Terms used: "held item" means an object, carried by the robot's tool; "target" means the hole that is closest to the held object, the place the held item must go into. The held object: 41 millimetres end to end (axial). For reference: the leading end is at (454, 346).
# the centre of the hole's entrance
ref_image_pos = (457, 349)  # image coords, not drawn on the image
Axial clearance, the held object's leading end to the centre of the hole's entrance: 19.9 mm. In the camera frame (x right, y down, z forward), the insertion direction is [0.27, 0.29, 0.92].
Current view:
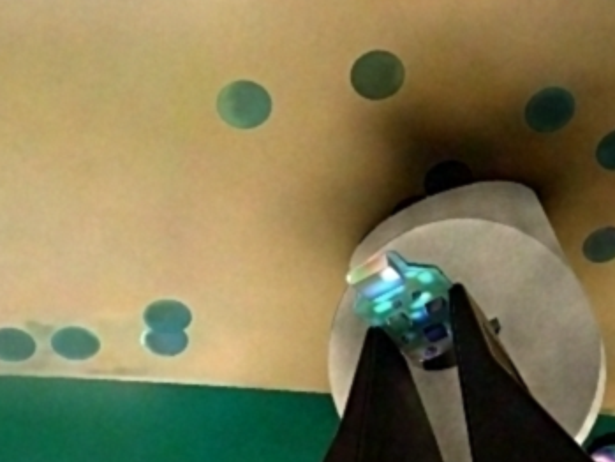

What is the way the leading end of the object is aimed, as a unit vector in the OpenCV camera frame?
[0.49, 0.54, 0.69]
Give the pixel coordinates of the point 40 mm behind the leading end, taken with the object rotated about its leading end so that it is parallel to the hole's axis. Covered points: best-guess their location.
(411, 320)
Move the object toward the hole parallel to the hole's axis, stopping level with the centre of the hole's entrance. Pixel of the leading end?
(470, 356)
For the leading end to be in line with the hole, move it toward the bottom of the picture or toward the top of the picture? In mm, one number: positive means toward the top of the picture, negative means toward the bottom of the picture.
+1.9
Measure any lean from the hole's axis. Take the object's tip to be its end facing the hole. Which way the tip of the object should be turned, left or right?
It should be turned to the left.
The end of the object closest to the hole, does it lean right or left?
It leans right.
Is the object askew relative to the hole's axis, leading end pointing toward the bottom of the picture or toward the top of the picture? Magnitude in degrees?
down, 18°
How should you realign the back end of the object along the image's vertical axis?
Tilt it down
